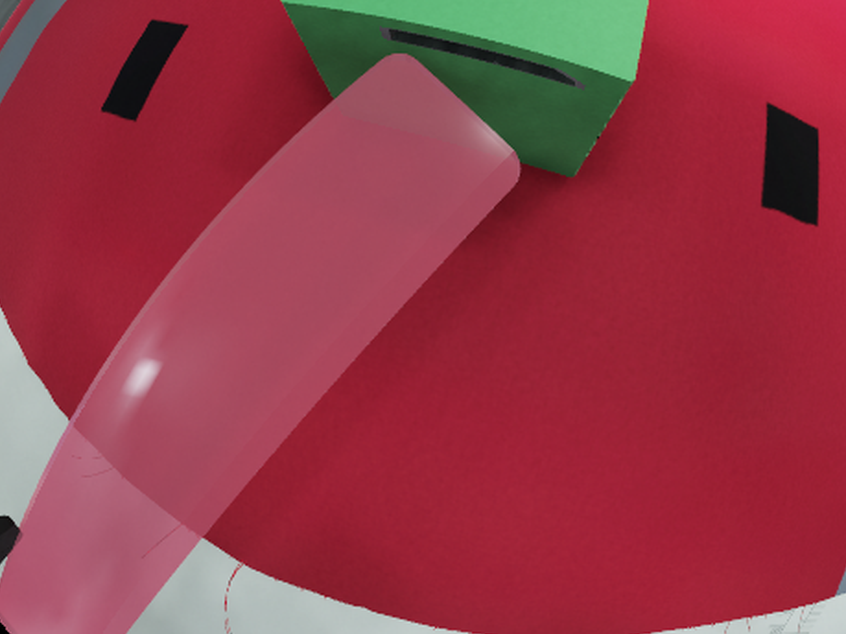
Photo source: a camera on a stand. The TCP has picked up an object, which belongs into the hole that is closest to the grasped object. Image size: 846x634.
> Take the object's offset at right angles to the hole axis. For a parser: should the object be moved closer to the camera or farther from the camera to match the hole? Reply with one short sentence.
It should be moved closer to the camera.

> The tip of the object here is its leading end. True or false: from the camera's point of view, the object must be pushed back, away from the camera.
False

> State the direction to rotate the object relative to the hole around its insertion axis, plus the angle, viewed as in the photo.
counterclockwise, 11°

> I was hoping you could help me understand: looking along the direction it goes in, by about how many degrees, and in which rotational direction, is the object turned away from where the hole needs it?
11° clockwise

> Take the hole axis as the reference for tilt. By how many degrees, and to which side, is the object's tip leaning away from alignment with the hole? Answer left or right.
26 degrees, right

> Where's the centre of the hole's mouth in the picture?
(480, 54)

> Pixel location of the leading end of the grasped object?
(463, 106)

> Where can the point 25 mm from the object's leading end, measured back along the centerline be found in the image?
(364, 199)

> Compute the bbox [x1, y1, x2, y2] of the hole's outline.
[388, 28, 571, 84]

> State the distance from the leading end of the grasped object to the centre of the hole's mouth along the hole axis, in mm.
7.6

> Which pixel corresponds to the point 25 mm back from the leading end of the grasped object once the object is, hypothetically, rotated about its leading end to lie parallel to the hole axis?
(419, 231)

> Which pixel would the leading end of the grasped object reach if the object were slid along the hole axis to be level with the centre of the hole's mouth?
(475, 73)

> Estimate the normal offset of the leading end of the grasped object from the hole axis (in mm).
7.0
